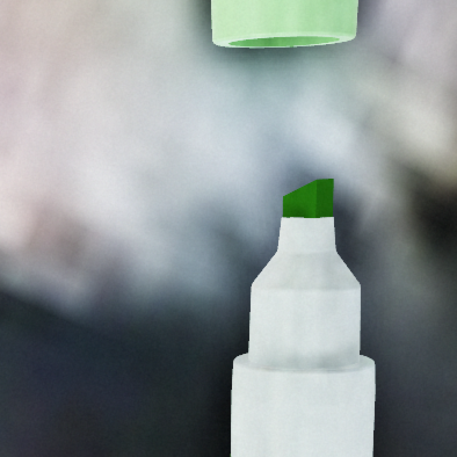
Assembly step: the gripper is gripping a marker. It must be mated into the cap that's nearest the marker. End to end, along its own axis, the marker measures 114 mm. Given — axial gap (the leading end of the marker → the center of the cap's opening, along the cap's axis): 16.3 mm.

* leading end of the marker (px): x=312, y=178
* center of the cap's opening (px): x=283, y=41
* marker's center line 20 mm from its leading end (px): x=308, y=347
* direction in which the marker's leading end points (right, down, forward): [-0.02, -0.98, -0.22]
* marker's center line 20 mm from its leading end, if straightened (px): x=309, y=348

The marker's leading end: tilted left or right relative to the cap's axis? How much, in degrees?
0.6 degrees right

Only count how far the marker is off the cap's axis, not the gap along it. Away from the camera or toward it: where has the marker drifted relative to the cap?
Toward it
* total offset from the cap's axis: 10 mm
